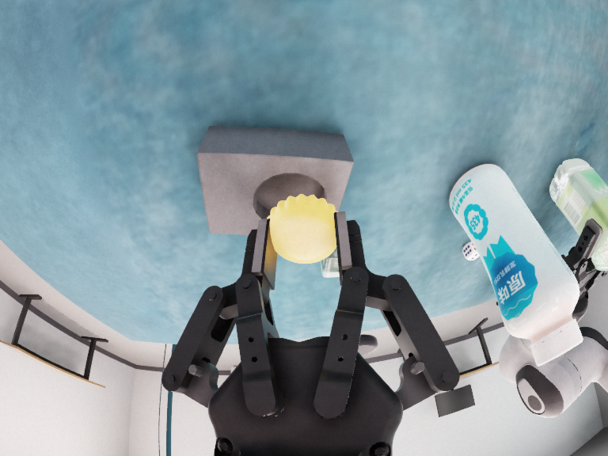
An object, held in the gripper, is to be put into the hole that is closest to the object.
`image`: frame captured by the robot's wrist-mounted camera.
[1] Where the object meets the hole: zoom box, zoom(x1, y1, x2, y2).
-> zoom(210, 140, 400, 330)
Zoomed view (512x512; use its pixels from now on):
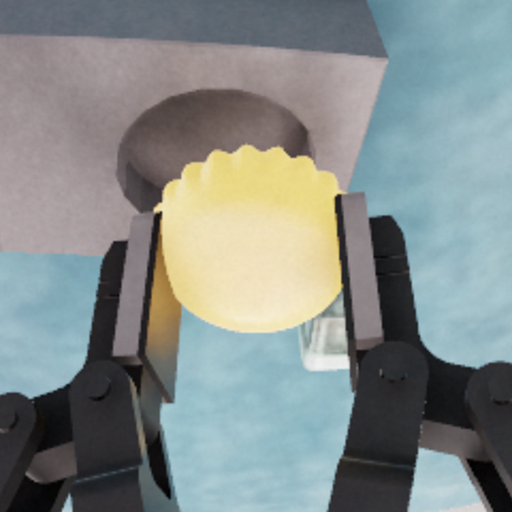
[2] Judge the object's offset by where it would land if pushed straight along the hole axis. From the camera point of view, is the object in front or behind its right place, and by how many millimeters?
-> Behind, 3 mm
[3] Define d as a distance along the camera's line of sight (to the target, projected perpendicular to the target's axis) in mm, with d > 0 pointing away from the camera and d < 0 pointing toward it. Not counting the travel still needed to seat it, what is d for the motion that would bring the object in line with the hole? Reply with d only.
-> -3
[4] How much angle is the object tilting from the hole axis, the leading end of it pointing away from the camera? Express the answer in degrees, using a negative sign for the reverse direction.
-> 9.2
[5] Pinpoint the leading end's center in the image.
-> [256, 223]
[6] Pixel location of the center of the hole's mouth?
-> [215, 169]
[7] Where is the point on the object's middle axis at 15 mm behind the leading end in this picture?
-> [254, 266]
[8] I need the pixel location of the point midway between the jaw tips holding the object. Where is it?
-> [253, 247]
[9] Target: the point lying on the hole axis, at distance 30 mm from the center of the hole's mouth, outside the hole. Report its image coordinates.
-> [220, 264]
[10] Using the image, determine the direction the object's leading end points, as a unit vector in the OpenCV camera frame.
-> [0.03, -0.63, 0.77]
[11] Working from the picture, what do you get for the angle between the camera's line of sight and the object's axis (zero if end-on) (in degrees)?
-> 38.4
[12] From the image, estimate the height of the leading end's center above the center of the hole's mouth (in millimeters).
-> 15
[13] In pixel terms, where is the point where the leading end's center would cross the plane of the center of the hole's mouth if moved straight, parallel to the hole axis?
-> [251, 177]
